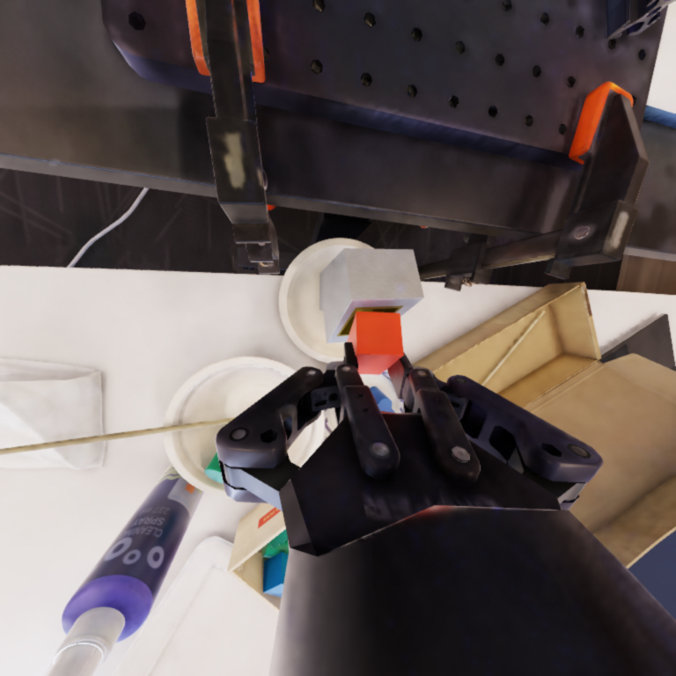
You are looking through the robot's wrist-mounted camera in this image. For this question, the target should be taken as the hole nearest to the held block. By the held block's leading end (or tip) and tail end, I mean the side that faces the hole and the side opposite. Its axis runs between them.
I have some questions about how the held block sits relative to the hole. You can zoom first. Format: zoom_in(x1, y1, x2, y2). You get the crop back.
zoom_in(310, 260, 430, 380)
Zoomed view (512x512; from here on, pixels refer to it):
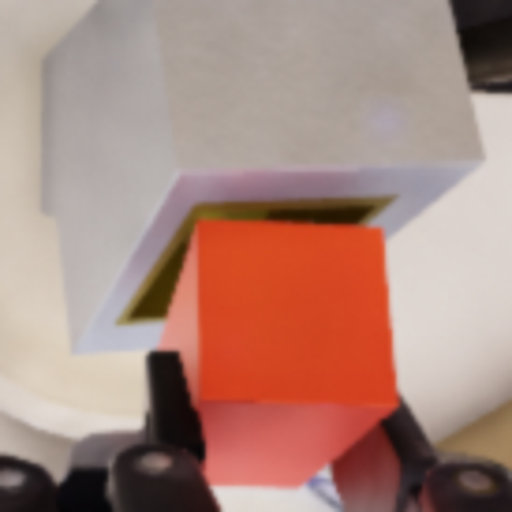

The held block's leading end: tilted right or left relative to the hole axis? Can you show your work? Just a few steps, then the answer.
Leading end at (253, 295)
20 mm back along its center line: (256, 401)
If it were straight, that would be at (270, 403)
The difference has a component of 13.0 px left
At about 5.75 px/mm, that's 13.0 / 5.75 = 2.3 mm
Its tail end leans asin(2.3 / 20) = 7° that way, so its leading end points right
Answer: right

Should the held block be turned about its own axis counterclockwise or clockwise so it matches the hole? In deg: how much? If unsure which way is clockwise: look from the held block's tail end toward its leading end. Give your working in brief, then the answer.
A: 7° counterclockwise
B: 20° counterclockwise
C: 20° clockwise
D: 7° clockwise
Across its leading end, its midline runs from (173, 292) to (331, 299)
Matched to the hole, that would run from (175, 289) to (328, 302)
So it's rolled about 7° counterclockwise
Answer: D

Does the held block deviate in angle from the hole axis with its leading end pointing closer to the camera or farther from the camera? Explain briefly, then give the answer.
If it were straight, the held block would be seen about 75° from end-on
It's seen about 67° from end-on
Its tail end leans 75 - 67 = 8° closer to the camera, so its leading end points farther from the camera
Answer: farther

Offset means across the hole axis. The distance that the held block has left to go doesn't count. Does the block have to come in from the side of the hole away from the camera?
No

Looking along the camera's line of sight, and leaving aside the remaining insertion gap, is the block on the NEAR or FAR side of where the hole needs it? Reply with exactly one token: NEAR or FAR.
NEAR

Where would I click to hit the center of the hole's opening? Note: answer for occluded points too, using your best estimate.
(234, 270)

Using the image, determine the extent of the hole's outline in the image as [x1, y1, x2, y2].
[125, 205, 377, 320]

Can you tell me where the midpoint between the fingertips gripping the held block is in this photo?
(258, 402)

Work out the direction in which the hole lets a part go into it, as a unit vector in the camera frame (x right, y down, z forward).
[-0.12, -0.96, 0.25]

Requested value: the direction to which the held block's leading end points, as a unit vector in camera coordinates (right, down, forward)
[0.01, -0.94, 0.35]

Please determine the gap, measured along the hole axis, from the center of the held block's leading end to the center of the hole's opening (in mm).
7.8

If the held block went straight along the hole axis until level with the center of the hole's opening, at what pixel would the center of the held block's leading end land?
(246, 255)
